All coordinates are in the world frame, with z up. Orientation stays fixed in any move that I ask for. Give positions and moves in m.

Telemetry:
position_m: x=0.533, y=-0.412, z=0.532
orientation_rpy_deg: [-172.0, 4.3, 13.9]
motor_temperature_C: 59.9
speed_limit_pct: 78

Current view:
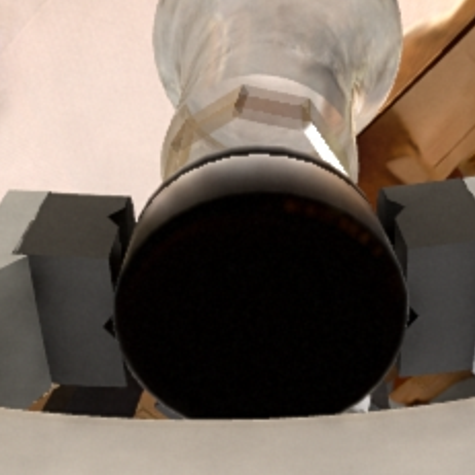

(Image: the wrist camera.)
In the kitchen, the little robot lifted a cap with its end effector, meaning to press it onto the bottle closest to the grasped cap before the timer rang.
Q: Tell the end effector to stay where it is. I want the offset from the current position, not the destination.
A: x=0.000, y=0.000, z=0.000
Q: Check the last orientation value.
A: [-172.0, 4.3, 13.9]
